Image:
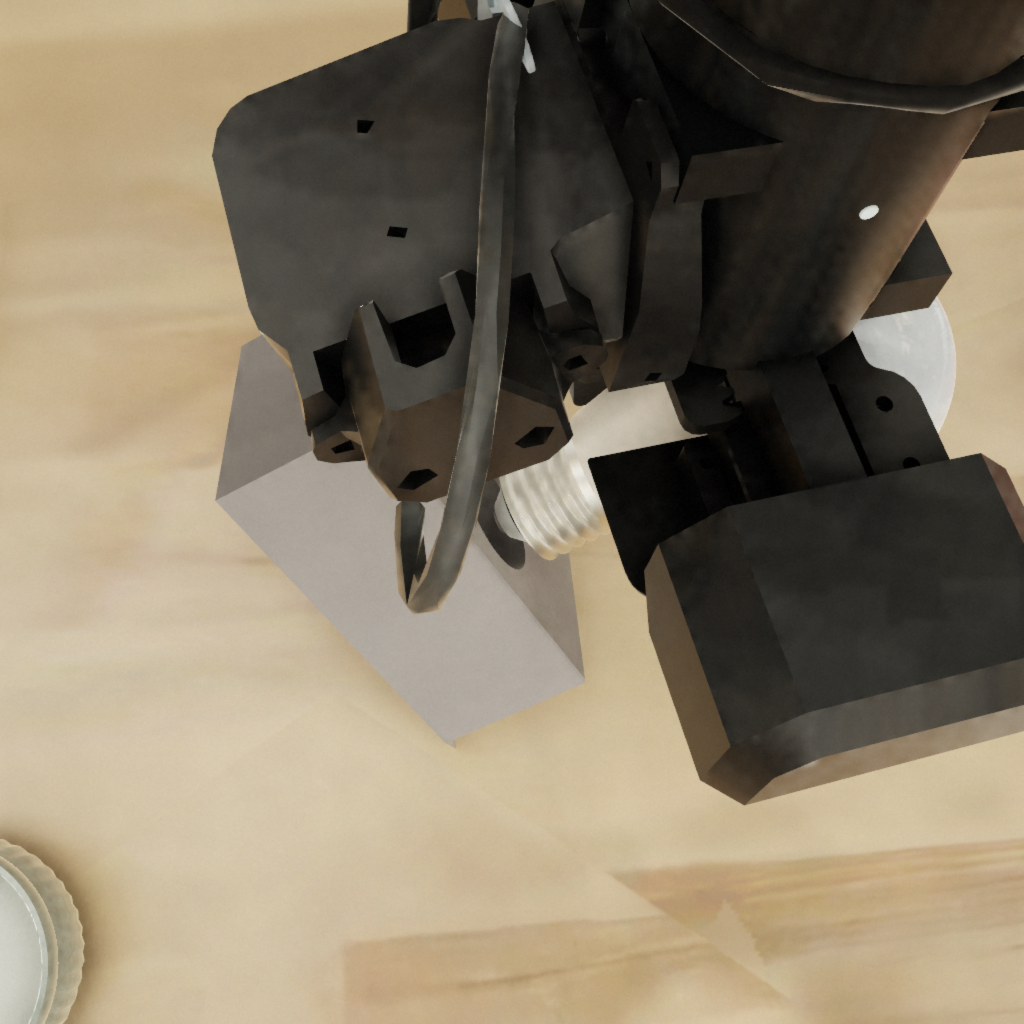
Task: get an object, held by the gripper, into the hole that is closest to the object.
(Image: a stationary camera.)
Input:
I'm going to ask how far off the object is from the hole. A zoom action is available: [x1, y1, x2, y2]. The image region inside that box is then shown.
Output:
[390, 300, 770, 680]
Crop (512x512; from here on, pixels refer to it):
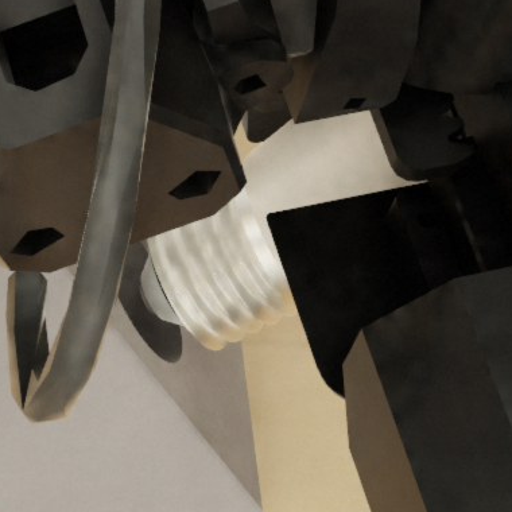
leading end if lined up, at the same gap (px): (142, 288)
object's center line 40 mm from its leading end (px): (350, 201)
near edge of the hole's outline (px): (119, 299)
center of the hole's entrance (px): (141, 289)
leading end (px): (147, 299)
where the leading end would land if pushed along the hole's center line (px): (146, 299)
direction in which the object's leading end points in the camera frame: [-0.86, 0.42, 0.31]
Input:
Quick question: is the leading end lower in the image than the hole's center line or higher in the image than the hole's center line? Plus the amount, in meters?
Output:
lower, 0.0021 m
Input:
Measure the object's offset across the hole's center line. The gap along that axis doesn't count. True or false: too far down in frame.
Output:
True
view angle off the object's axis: 71 degrees
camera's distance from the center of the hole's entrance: 33.3 cm
